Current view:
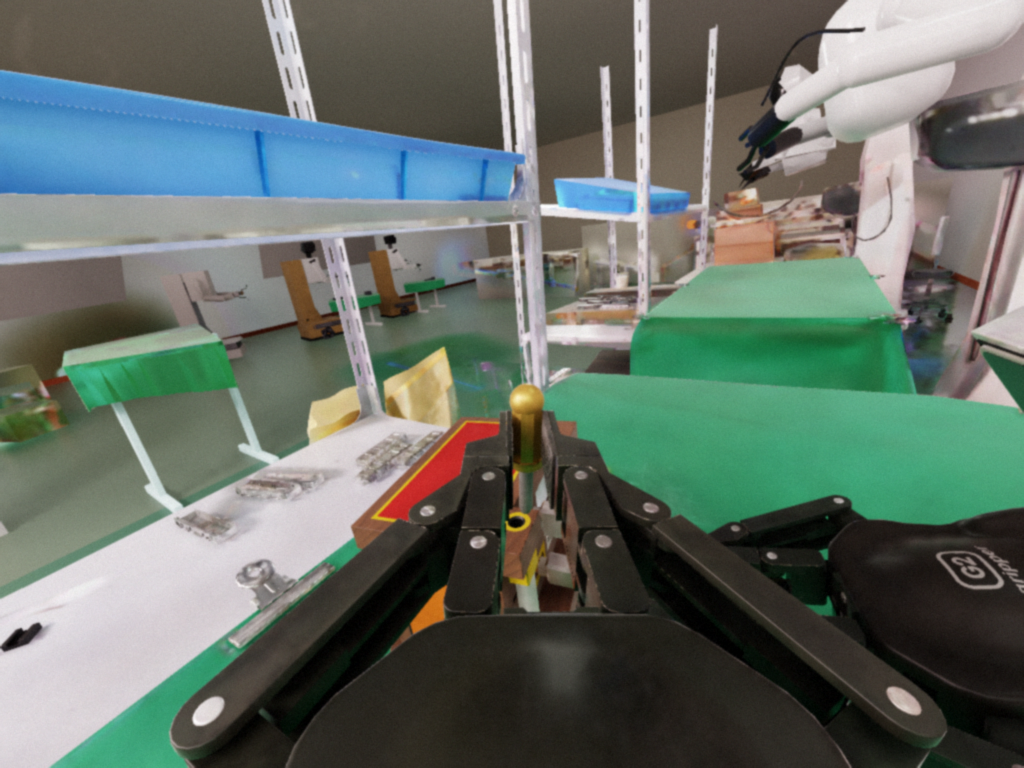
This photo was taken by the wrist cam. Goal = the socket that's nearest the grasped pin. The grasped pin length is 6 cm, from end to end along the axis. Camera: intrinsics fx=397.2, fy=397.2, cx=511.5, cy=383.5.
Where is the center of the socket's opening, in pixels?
x=516, y=521
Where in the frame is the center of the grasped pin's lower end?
x=525, y=511
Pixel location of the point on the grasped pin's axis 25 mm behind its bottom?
x=526, y=462
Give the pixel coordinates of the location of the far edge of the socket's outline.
x=515, y=516
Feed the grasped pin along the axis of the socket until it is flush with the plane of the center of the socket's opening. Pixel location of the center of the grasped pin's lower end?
x=527, y=525
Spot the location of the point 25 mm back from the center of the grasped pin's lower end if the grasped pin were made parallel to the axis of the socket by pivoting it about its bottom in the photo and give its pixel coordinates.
x=519, y=463
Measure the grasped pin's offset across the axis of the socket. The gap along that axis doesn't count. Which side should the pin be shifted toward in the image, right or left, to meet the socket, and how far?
Left, 4.7 mm
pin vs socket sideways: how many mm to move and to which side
4.7 mm, left
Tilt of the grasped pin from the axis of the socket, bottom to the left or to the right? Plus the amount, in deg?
left, 6.8 degrees
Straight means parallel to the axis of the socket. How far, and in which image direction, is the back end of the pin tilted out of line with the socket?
6.8° to the right
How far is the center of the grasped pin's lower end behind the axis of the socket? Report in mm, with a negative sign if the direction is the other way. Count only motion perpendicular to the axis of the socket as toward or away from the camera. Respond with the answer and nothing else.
-3.6
